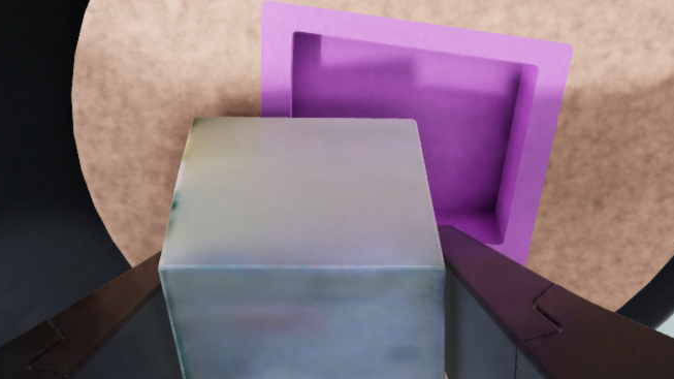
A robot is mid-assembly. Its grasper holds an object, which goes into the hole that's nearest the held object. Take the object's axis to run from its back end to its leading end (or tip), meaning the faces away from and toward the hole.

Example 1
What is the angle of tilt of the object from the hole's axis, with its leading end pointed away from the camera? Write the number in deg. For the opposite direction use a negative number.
0
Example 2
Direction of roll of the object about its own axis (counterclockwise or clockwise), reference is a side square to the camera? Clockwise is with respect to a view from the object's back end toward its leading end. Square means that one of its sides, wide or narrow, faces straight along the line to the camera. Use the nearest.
counterclockwise
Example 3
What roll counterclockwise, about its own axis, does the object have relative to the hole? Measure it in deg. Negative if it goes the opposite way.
7
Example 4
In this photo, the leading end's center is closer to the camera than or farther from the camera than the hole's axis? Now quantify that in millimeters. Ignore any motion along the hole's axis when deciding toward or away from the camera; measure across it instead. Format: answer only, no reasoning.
7.8 mm farther
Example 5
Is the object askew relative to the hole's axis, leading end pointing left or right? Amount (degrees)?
1° left
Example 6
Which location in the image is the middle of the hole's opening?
(405, 146)
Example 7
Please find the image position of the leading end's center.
(312, 199)
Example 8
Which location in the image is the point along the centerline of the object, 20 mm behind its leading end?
(311, 266)
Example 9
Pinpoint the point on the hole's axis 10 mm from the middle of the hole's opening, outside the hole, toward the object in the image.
(409, 175)
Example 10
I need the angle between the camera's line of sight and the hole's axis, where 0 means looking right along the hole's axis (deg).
29
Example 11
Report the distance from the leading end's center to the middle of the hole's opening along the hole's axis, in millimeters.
3.9
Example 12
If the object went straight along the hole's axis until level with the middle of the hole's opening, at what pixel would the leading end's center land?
(312, 187)
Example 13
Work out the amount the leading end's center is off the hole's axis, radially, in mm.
18.6
